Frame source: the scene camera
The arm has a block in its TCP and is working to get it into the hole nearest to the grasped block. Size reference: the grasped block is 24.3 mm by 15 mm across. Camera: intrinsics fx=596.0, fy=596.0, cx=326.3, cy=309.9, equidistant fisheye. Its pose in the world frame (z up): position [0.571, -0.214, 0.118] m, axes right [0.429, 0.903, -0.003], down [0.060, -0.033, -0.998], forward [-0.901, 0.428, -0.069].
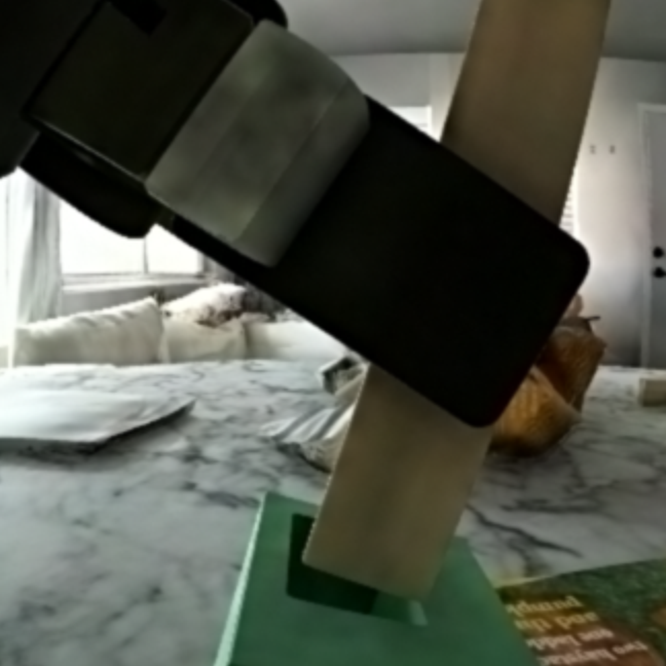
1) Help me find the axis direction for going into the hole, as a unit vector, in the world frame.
[-0.09, -0.27, -0.96]

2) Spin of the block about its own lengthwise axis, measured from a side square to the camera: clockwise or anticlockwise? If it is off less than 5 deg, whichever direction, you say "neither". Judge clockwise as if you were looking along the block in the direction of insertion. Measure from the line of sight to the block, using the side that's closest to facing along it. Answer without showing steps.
neither

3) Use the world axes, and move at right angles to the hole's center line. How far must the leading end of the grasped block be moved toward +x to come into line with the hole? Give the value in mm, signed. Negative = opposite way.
-0.3

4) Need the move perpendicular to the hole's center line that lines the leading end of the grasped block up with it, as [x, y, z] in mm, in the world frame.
[-0.3, -1.7, 0.5]

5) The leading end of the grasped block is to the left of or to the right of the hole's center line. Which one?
Right

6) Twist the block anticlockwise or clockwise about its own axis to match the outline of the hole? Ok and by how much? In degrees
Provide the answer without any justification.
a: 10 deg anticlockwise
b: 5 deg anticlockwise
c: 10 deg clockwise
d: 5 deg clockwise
a

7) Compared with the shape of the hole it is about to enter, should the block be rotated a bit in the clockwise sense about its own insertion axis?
No

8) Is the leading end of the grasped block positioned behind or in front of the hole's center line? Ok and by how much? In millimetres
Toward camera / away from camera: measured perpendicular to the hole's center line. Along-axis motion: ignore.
Behind, 0.8 mm

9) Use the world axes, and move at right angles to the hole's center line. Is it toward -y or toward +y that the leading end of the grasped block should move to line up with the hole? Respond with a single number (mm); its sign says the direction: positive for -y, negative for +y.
1.7

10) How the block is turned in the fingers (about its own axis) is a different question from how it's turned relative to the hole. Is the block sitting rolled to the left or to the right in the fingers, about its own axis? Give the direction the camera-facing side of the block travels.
Left
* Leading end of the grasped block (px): (370, 546)
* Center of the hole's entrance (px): (351, 563)
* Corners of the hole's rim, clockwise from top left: (292, 512), (397, 538), (428, 626), (285, 596)
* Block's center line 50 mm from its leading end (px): (493, 178)
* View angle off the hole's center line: 66 deg
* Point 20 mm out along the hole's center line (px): (397, 423)
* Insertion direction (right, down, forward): [-0.28, 0.96, 0.03]
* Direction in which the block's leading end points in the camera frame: [-0.31, 0.95, 0.04]
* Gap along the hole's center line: 2.8 mm
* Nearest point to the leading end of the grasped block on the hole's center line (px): (357, 544)
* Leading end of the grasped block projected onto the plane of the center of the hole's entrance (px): (363, 564)
